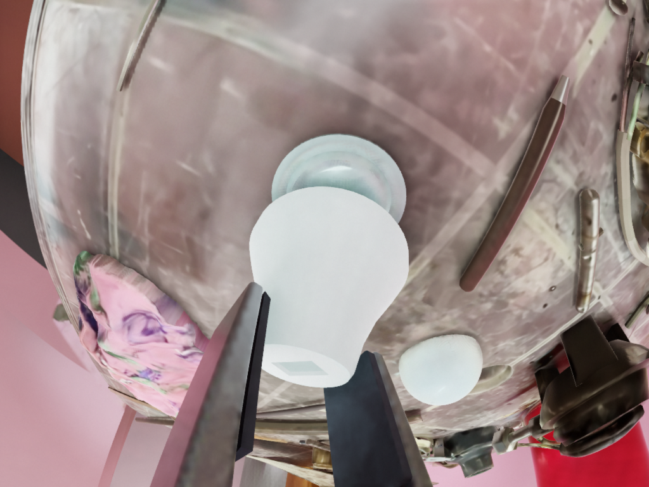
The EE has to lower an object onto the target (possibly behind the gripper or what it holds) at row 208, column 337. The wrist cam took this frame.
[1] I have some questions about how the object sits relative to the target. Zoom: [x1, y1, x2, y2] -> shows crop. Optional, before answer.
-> [180, 140, 470, 430]
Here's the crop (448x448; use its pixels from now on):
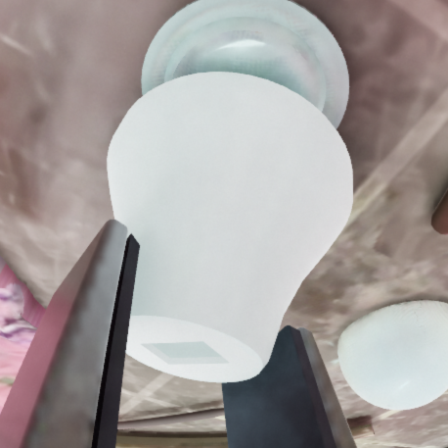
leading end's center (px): [231, 173]
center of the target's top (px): [243, 104]
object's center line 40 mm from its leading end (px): [193, 320]
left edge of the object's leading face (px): [120, 153]
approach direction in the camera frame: [0.08, -0.61, 0.79]
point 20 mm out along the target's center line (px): [239, 157]
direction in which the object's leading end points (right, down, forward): [0.19, -0.66, 0.73]
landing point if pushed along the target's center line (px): [232, 160]
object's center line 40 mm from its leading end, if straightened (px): [216, 314]

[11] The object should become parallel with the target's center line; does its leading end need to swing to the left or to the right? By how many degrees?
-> left, 6°

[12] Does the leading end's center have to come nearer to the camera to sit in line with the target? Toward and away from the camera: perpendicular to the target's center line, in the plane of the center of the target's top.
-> yes

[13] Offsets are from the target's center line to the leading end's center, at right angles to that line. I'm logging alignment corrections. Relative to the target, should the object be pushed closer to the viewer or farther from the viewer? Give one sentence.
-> It should be pushed closer to the viewer.

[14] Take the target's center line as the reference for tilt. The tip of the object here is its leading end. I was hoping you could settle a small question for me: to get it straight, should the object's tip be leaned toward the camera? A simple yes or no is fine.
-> No

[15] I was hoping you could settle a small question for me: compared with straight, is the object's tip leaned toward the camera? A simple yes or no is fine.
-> Yes

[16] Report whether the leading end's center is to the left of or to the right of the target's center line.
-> left
